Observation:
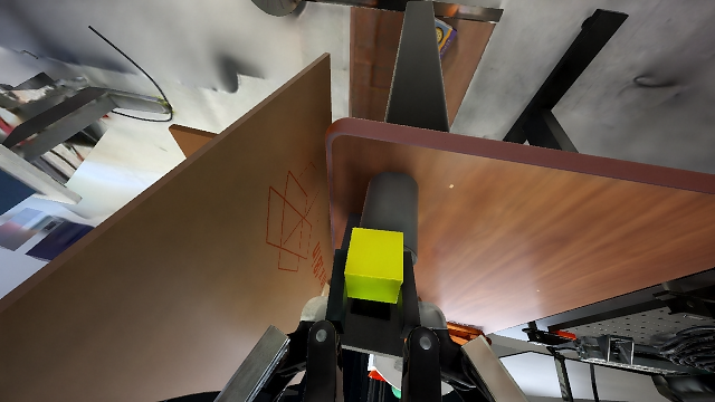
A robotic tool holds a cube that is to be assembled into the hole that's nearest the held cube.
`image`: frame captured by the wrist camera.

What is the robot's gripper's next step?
Tilt the cube's tail end 4.9° towards the camera, pivoting on its leading end. Twist it 2.4° clockwise, as seen from its tail end. Move the cube 2.8 mm away from the camera. Then guide it straight in.

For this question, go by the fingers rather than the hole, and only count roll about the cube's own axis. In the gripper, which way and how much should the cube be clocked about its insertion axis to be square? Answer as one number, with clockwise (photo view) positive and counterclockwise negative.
-4.7°
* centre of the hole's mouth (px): [372, 295]
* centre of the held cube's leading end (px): [373, 277]
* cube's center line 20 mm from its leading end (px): [375, 261]
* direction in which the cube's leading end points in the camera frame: [0.02, 0.69, 0.72]
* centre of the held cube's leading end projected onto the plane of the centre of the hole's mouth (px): [371, 299]
